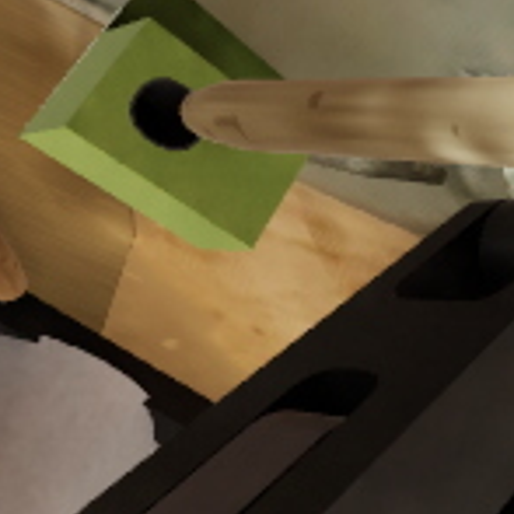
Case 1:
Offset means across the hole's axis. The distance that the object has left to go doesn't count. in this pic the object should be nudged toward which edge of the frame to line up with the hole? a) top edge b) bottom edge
a
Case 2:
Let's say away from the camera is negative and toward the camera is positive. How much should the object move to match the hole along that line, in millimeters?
-7 mm
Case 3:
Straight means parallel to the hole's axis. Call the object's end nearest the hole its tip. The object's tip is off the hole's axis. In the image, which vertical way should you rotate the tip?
Down
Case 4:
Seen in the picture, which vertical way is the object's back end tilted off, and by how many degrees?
Down, 5°
